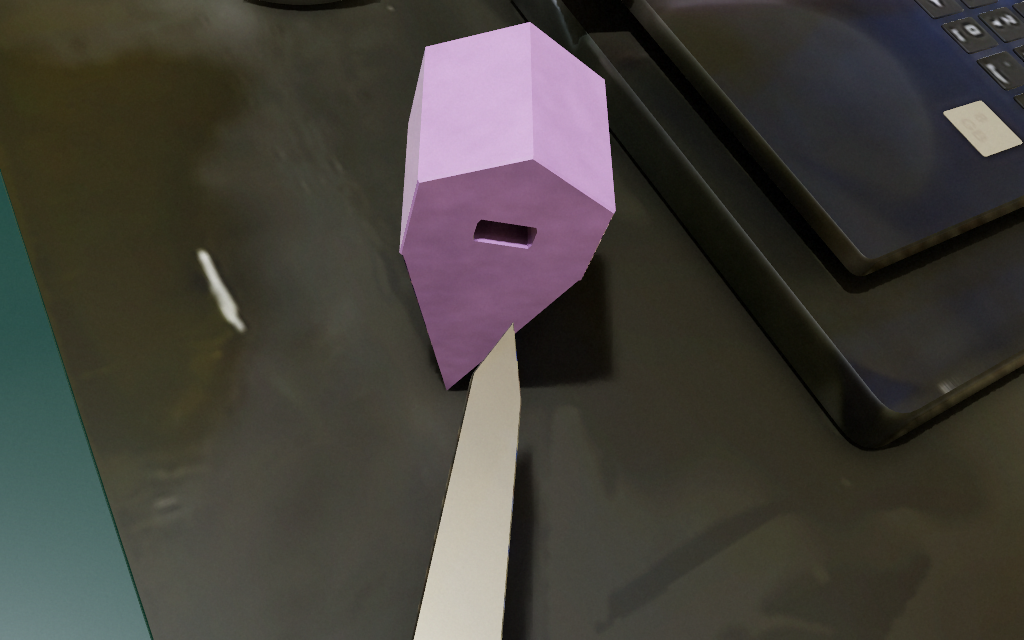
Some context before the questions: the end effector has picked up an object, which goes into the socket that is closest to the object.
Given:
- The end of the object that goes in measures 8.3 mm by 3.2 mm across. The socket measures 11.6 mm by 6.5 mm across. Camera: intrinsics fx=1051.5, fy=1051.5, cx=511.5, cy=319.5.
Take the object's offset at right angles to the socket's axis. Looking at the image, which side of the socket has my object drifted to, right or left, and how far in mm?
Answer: Right, 1 mm
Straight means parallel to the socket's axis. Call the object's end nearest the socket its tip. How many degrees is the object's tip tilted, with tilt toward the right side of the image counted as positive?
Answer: 11.8°
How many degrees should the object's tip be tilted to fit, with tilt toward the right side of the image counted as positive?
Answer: -11.8°
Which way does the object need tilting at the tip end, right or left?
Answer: Left
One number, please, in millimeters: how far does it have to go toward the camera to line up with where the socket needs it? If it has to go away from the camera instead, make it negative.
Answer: +4 mm
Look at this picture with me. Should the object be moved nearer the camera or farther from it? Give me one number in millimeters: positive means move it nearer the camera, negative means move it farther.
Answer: +4 mm
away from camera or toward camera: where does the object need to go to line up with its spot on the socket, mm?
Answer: toward camera, 4 mm
